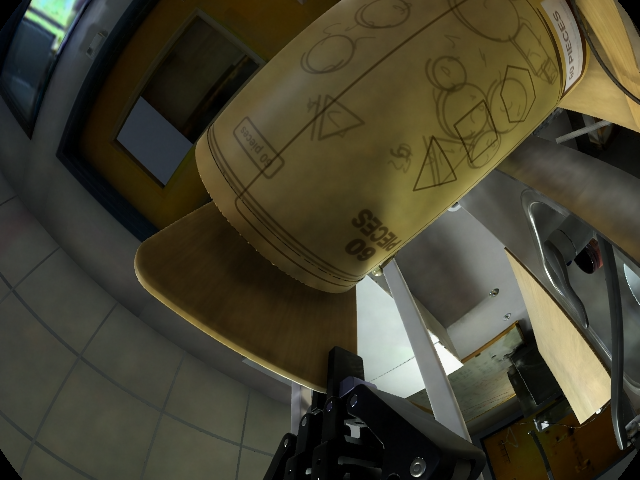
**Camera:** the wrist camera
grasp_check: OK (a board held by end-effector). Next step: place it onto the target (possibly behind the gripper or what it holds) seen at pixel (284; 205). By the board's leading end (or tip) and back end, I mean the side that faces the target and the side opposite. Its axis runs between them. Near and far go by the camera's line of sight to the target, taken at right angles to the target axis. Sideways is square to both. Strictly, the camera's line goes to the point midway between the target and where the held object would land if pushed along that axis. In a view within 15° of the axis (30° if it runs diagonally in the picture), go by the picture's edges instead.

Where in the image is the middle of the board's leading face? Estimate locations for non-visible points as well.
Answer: [286, 243]

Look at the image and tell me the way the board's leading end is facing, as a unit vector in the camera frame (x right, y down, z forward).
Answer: [0.54, -0.76, -0.37]

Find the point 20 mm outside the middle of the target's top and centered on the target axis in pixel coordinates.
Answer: [269, 219]

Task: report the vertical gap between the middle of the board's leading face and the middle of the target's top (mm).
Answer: 21

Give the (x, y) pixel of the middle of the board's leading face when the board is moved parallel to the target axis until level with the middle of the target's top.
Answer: [303, 227]

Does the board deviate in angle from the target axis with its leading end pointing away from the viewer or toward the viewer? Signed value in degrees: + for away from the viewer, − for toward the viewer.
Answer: -1

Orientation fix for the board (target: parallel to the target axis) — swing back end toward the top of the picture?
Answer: Yes

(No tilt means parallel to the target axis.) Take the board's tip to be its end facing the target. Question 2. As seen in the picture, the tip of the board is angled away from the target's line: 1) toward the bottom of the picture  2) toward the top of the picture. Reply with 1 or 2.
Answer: 2
